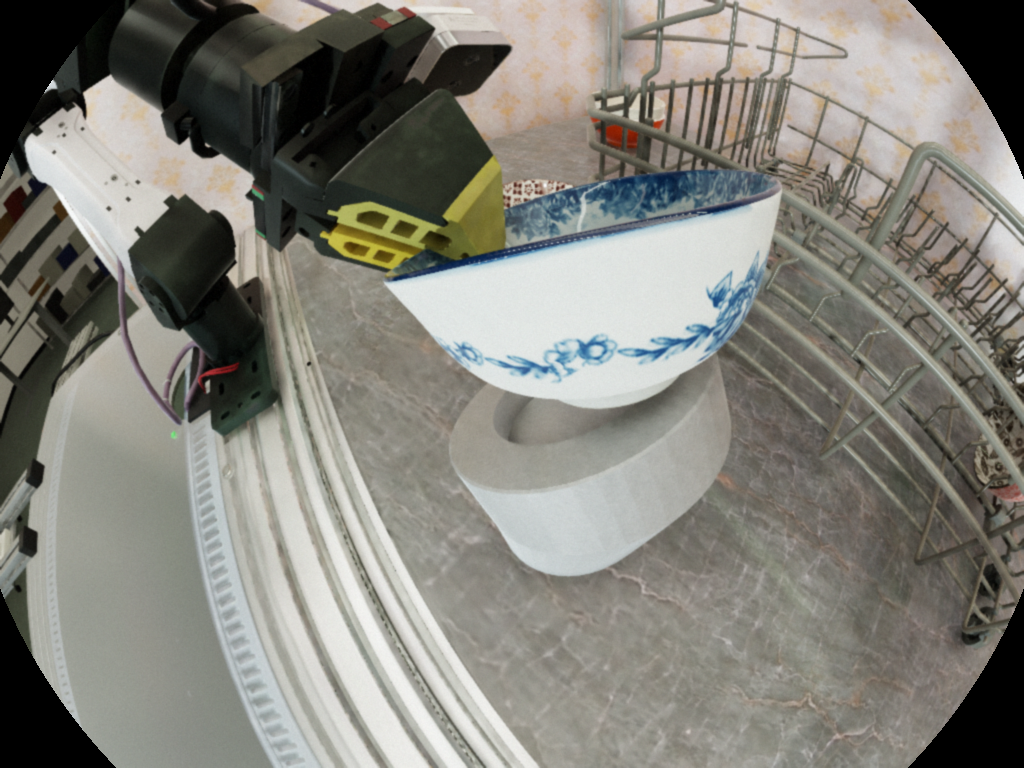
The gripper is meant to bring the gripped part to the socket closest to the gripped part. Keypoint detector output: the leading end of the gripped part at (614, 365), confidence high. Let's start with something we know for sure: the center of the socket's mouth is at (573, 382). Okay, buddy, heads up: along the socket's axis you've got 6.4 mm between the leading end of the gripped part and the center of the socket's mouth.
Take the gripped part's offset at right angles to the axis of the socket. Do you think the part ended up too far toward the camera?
Yes
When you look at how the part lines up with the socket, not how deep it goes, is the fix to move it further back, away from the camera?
Yes
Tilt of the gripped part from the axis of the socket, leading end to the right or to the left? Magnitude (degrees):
Left, 8°
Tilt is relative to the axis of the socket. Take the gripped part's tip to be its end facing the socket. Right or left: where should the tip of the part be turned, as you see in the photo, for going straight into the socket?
right
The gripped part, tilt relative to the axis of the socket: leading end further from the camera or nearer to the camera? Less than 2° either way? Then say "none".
Further
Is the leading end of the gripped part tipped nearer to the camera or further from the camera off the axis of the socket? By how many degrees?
Further, 4°
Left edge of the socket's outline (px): (492, 417)
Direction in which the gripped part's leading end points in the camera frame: [0.31, 0.82, 0.48]
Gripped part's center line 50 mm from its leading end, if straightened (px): (554, 228)
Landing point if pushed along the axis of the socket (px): (620, 380)
